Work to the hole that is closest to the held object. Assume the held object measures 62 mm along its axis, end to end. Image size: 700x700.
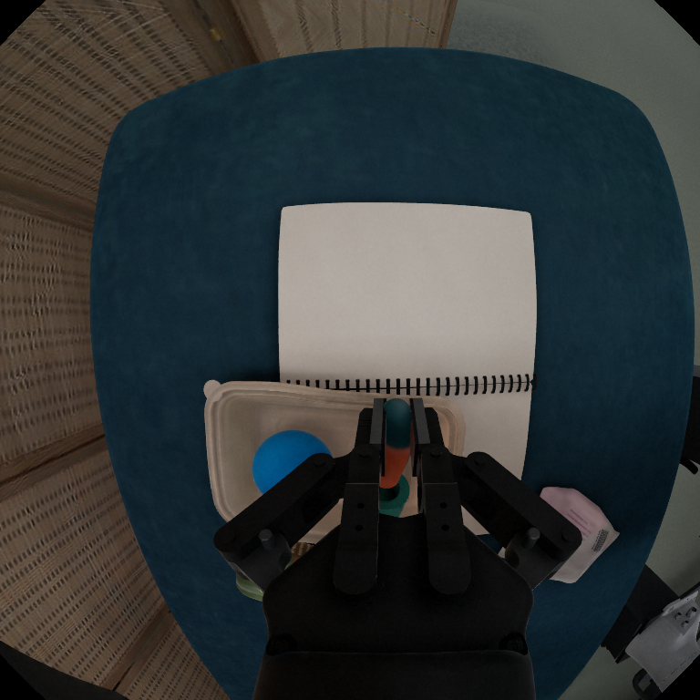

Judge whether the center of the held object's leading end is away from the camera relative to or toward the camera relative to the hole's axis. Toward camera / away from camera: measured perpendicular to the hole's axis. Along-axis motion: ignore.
Toward
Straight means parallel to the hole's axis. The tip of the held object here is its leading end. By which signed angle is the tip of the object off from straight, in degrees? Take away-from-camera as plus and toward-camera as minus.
-4°
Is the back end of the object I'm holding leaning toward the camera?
No.
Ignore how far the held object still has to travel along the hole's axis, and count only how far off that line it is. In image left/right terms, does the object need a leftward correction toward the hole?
No
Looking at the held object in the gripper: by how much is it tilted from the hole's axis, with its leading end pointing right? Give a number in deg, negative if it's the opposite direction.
-1
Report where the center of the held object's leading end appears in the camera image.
(384, 476)
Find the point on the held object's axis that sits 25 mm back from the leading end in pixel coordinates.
(392, 450)
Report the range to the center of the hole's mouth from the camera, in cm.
21.7 cm
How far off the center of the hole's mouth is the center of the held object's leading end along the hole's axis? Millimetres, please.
16.0 mm
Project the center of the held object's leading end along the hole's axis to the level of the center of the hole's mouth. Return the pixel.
(380, 488)
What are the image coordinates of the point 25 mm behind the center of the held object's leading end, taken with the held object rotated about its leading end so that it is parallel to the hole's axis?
(390, 452)
